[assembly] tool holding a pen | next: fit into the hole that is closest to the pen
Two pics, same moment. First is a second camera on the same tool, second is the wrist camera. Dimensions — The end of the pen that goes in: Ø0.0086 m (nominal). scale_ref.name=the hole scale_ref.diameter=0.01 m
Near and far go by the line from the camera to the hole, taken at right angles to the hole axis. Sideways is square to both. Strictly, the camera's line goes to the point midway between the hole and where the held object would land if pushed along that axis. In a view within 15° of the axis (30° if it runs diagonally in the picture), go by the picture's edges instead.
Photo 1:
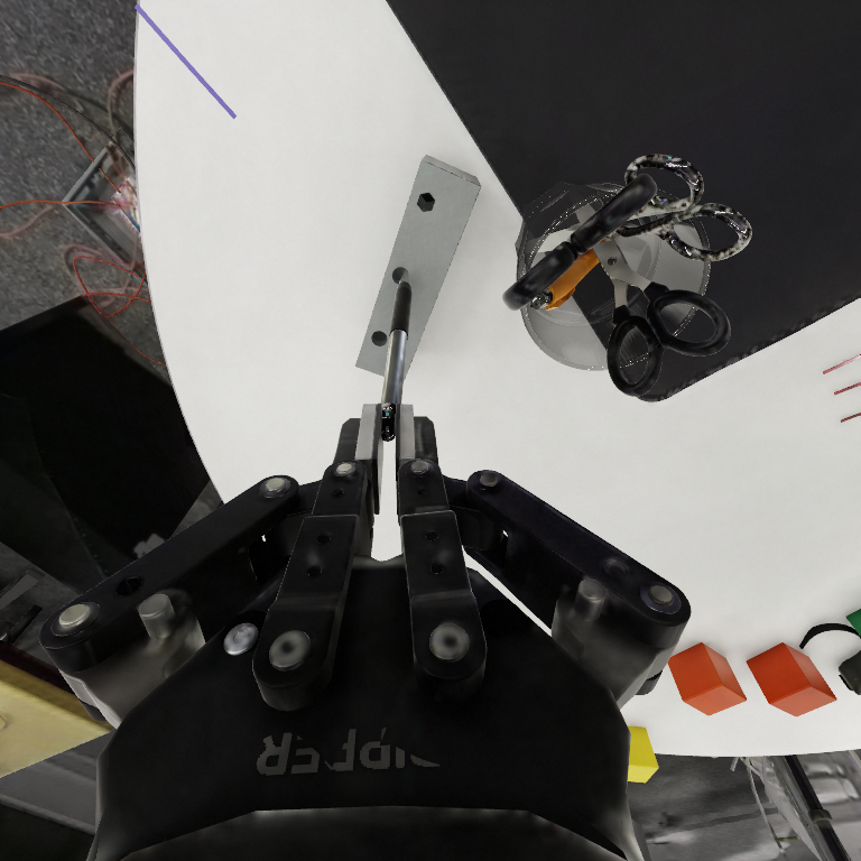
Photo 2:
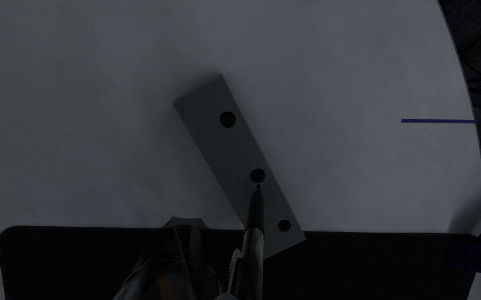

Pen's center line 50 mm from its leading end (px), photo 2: x=255, y=218
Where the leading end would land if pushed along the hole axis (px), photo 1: x=406, y=269
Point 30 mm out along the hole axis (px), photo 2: x=264, y=196

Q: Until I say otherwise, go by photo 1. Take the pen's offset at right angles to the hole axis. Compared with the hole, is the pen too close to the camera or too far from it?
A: Too close

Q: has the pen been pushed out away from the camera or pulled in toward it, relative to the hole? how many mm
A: pulled in toward the camera, 4.6 mm
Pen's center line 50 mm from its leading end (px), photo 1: x=401, y=316
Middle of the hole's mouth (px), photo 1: x=400, y=276
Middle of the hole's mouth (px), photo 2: x=257, y=176

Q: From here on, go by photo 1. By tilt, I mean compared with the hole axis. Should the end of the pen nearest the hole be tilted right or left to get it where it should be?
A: right
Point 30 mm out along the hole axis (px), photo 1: x=395, y=291
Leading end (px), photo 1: x=406, y=271
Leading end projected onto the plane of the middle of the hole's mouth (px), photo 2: x=258, y=183
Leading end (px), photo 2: x=258, y=185

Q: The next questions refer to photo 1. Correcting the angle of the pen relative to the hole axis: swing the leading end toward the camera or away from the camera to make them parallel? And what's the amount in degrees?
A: Away, 8.8°

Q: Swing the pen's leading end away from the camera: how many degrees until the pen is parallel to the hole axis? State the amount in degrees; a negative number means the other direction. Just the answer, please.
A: 8.8
